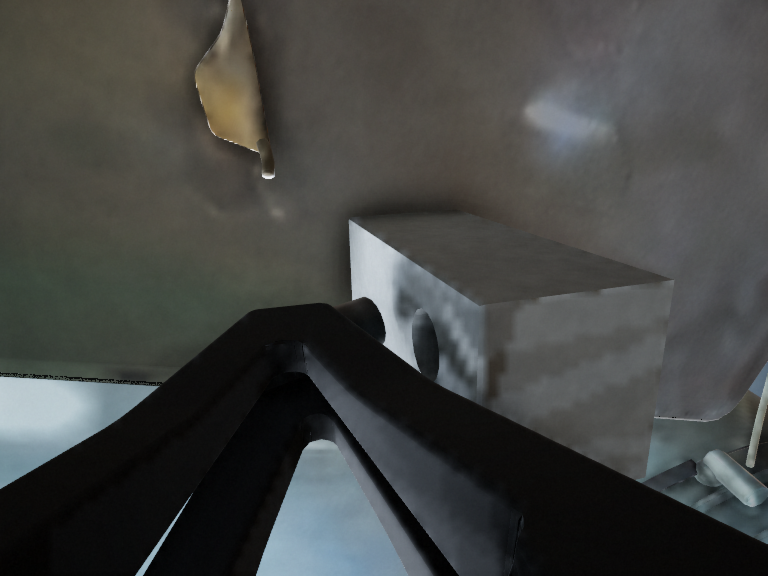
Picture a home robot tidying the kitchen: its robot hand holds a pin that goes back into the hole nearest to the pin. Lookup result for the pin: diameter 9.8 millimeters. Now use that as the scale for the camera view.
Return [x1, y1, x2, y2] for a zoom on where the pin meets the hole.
[320, 220, 540, 440]
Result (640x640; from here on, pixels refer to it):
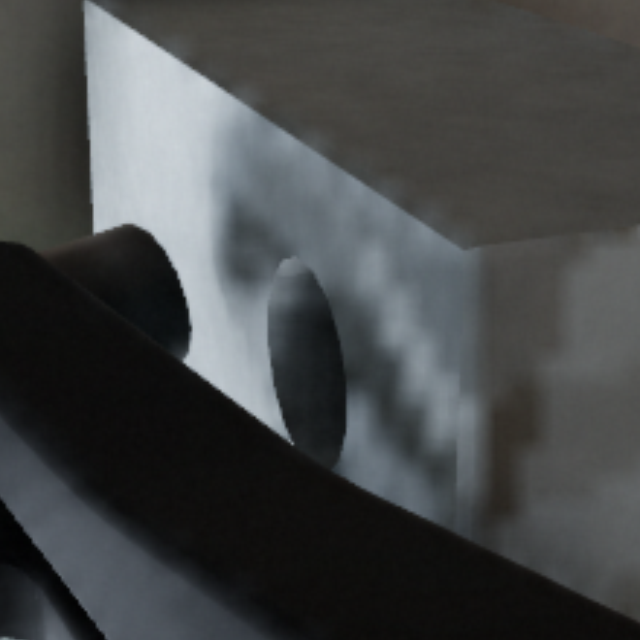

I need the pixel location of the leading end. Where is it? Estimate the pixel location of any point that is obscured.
[156, 293]

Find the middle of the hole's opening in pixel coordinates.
[304, 365]

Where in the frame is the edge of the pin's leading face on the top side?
[132, 219]

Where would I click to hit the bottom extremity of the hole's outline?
[320, 475]

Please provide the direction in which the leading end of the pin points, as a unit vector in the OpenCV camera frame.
[0.86, -0.28, 0.43]

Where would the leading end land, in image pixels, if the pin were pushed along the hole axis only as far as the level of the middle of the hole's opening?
[229, 284]

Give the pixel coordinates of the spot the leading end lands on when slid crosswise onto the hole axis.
[222, 377]

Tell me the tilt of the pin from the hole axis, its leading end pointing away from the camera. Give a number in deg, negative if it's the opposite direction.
9

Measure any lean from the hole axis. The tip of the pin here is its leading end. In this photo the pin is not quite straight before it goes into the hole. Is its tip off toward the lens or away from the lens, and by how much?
Away from the lens, 9°

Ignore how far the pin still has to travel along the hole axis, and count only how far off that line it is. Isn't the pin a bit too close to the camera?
No

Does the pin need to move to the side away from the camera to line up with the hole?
No

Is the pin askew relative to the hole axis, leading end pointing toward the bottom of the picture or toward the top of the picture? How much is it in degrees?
11 degrees up

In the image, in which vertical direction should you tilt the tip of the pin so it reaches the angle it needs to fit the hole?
Down

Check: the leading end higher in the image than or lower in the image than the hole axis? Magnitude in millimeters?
5.5 mm higher

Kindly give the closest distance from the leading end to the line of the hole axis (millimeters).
13.5
